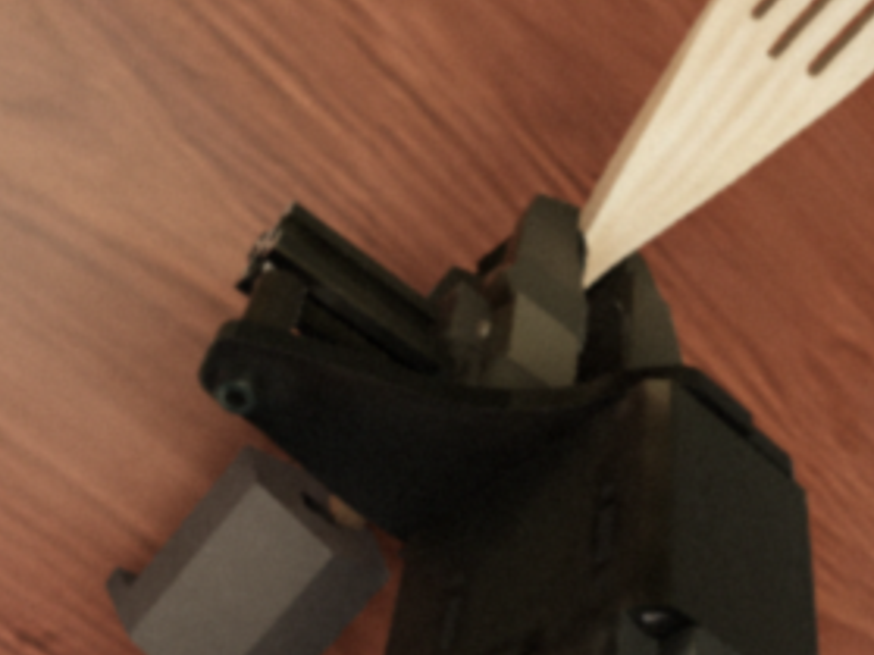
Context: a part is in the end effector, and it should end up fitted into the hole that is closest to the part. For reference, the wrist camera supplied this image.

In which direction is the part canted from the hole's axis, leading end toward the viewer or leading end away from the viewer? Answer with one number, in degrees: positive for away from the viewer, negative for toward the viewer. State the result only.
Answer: 16

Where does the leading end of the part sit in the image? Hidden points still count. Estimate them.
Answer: (343, 515)

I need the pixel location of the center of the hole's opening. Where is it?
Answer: (318, 509)

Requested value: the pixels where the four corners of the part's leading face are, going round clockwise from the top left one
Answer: (328, 498), (355, 511), (357, 532), (330, 518)

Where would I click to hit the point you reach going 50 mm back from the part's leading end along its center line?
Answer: (519, 325)

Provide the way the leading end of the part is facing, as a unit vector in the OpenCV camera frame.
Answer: [-0.63, 0.67, 0.40]

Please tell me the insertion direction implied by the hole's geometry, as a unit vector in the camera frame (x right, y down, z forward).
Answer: [-0.65, 0.75, 0.12]

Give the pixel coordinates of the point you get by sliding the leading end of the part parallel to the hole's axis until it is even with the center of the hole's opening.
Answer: (339, 519)
